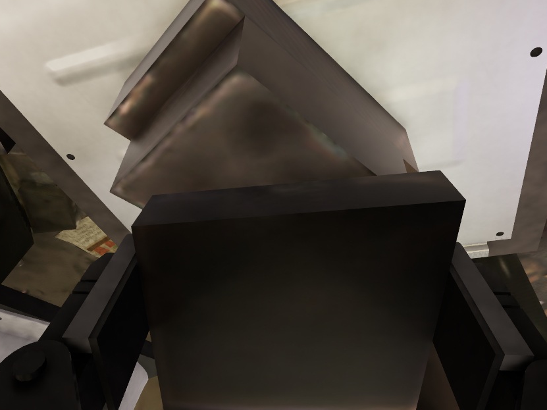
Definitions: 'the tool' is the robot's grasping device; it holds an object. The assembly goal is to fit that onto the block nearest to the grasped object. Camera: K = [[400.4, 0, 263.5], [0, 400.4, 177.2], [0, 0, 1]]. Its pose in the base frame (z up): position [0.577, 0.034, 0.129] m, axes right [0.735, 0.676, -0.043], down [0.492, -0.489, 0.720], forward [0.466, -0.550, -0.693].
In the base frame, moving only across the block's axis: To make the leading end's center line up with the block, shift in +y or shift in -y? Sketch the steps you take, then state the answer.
Move right ≈ -8.1 mm, along [0.73, 0.68, 0.00]
Move away from the camera ≈ 2.3 mm, along [0.68, -0.73, 0.00]
y: -8.1 × 0.68 + 2.3 × -0.73 = -7.2 mm
=> -y
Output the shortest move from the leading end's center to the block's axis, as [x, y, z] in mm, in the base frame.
[-4.4, -7.2, 0.0]
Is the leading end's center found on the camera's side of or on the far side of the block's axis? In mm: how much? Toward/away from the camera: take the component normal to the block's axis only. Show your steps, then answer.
Leading end at (289,306), block at (267,203)
Gap along the axis ≈ 41.1 mm
Pushed straight on, it lands at (289,200)
Its miss has a component of 4.0 px towards the camera
Scale that way ≈ 1.77 px/mm
Offset = 4.0 / 1.77 = 2.3 mm
=> 2.3 mm to the camera's side
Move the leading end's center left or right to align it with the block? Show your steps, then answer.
Leading end at (289,306), block at (267,203)
Gap along the axis ≈ 41.1 mm
Pushed straight on, it lands at (289,200)
Its miss has a component of 22.1 px right
Scale that way ≈ 2.72 px/mm
Offset = 22.1 / 2.72 = 8.1 mm
=> Left
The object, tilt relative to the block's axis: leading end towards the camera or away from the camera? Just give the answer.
Away
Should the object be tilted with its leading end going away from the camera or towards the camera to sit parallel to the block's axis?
Towards
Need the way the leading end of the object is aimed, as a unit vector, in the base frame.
[0.26, -0.26, -0.93]
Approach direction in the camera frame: [0.04, -0.72, 0.69]
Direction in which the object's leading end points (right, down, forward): [0.06, -0.41, 0.91]
